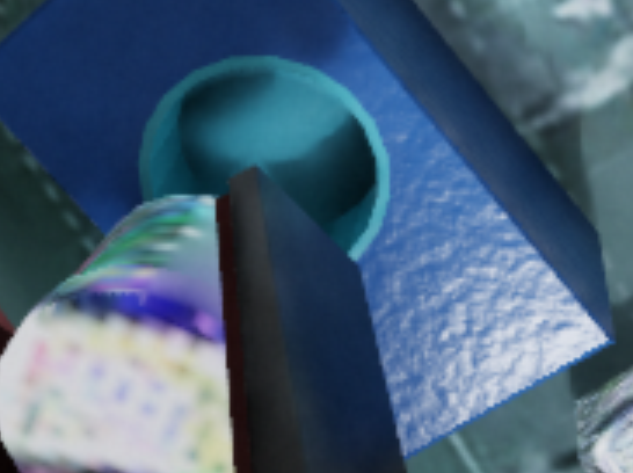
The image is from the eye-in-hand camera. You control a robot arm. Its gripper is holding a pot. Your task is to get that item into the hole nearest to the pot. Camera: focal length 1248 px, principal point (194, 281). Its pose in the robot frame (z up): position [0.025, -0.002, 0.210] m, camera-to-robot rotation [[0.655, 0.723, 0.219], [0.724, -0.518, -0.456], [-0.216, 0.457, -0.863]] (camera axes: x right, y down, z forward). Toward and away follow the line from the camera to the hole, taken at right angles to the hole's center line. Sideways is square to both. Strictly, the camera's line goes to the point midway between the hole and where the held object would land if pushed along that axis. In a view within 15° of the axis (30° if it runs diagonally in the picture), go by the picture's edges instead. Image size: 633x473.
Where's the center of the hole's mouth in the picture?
(261, 179)
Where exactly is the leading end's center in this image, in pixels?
(200, 293)
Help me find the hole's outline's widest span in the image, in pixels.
230 px
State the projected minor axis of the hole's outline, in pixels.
209 px
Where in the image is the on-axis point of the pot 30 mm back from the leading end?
(137, 426)
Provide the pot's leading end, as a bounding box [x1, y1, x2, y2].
[97, 194, 309, 385]
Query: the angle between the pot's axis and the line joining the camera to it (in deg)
31.8°
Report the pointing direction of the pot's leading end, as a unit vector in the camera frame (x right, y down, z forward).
[0.23, -0.47, 0.85]
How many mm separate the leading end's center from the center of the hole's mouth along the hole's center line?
17.9 mm
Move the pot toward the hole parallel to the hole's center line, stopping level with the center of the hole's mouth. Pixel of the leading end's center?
(227, 234)
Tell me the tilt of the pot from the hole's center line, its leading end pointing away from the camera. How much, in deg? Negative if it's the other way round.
-1.0
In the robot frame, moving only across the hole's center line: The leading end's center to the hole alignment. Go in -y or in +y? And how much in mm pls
+y, 9.3 mm
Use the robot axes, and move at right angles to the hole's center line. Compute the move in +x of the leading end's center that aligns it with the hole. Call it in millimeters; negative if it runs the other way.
-3.5
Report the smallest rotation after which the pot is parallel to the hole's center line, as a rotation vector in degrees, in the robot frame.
[-1, 0, 0]
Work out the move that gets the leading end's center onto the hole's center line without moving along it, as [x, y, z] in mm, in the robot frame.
[-3.5, 9.3, 0.0]
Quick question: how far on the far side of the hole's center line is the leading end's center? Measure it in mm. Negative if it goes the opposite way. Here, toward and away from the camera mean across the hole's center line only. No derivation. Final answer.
9.9
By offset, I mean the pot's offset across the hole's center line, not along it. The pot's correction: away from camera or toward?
Toward the camera.
